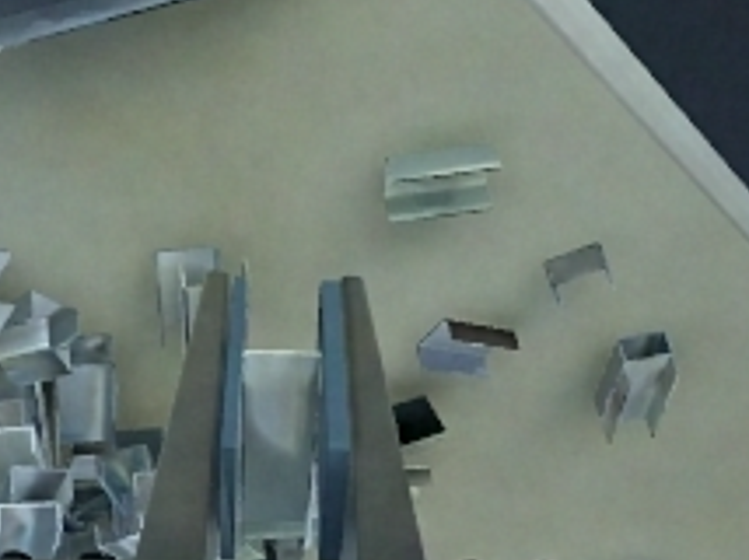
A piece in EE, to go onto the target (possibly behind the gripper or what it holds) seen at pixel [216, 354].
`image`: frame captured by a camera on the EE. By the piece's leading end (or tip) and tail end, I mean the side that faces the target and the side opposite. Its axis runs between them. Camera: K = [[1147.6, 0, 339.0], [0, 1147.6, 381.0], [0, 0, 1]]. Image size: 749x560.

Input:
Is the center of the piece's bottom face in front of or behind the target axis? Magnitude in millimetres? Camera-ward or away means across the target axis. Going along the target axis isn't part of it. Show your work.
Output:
Leading end at (278, 443), target at (216, 354)
Gap along the axis ≈ 34.4 mm
Pushed straight on, it lands at (250, 276)
Its miss has a component of 71.9 px toward the viewer
Scale that way ≈ 2.79 px/mm
Offset = 71.9 / 2.79 = 25.8 mm
Answer: 25.8 mm in front

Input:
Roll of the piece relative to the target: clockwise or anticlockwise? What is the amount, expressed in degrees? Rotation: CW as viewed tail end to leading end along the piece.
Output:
1 deg anticlockwise

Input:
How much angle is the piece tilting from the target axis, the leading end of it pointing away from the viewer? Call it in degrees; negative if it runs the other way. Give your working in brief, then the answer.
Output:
If it were straight, the piece would be seen about 64° from end-on
It's seen about 56° from end-on
Its tail end leans 64 - 56 = 8° toward the viewer, so its leading end points away from the viewer
Answer: 8

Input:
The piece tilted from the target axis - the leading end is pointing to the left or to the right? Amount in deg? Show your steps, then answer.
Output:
Leading end at (278, 443)
10 mm back along its center line: (277, 494)
If it were straight, that would be at (287, 497)
The difference has a component of 9.8 px to the left
At about 6.1 px/mm, that's 9.8 / 6.1 = 1.6 mm
Its tail end leans asin(1.6 / 10) = 9° that way, so its leading end points to the right
Answer: 9 deg right
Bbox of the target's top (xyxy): [181, 282, 251, 415]
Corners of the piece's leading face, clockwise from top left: (241, 349), (324, 352), (308, 519), (241, 517)
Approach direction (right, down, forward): [-0.18, -0.86, 0.48]
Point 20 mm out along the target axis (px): (229, 442)
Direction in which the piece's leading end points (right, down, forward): [-0.01, -0.80, 0.60]
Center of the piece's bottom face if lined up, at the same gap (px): (239, 510)
